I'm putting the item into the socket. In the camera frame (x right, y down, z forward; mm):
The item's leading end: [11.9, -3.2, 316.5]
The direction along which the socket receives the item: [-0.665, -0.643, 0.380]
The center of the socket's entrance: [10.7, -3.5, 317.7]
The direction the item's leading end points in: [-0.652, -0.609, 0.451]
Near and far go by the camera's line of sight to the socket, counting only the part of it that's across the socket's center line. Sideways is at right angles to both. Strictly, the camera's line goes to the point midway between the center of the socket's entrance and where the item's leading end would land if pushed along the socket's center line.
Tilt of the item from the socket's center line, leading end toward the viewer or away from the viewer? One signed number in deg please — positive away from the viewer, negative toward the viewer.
4.5

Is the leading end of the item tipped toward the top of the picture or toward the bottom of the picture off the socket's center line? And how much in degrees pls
Down, 1.0 degrees

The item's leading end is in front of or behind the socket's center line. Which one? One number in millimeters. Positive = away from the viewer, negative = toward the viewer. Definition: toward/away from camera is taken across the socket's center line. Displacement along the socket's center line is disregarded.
-0.7

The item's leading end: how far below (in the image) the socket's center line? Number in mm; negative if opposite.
-0.7
